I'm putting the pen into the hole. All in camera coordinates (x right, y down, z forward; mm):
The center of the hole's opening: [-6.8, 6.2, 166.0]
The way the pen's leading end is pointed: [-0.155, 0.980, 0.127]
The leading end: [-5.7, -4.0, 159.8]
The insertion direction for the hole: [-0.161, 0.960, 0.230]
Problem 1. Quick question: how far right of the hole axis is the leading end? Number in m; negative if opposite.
-0.0008

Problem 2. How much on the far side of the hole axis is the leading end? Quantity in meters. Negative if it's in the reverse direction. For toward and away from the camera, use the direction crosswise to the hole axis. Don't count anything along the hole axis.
-0.0037

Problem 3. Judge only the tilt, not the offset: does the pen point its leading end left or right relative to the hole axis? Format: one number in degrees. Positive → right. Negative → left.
0

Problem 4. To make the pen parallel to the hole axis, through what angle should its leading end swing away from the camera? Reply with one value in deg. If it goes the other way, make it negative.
+6
